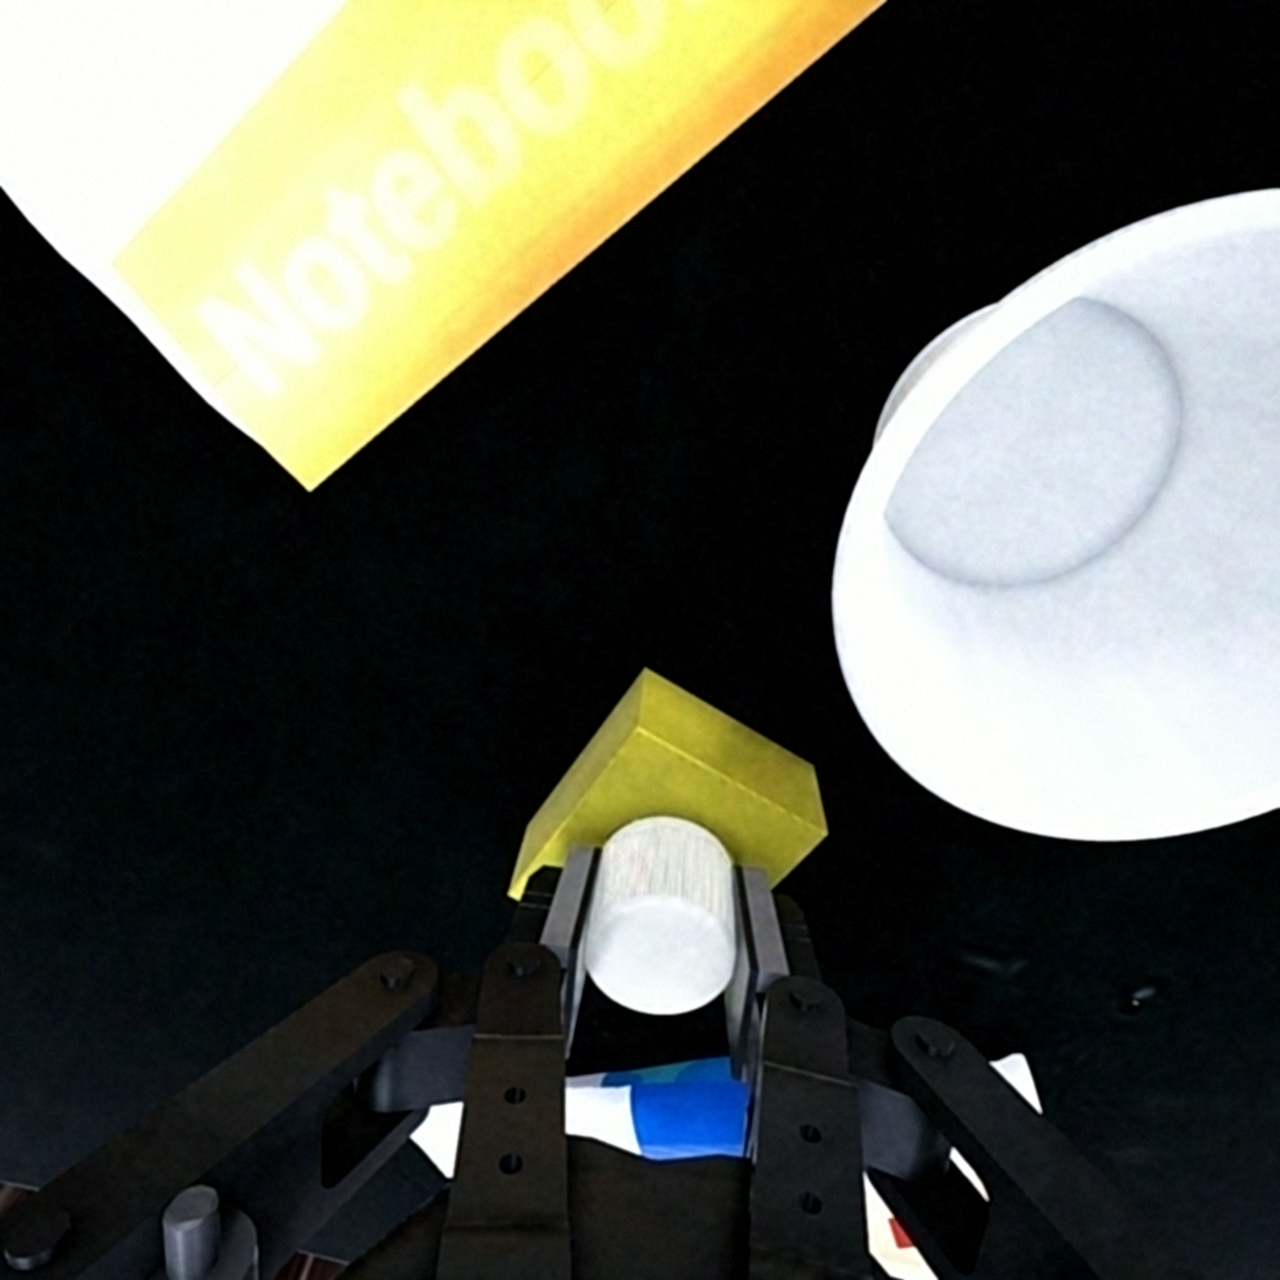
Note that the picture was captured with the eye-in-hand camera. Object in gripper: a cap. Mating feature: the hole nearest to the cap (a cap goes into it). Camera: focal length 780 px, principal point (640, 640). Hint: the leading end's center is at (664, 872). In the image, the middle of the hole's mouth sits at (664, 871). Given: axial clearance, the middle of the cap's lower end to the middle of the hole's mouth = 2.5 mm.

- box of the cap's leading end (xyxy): [598, 816, 731, 925]
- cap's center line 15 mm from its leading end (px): (661, 921)
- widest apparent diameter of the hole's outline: 140 px
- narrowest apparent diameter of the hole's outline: 105 px
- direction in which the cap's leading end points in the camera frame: [0.07, -0.37, 0.92]
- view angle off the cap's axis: 39°
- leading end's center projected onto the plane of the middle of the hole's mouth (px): (665, 864)

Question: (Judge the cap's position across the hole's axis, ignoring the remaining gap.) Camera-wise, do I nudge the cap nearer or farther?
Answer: farther
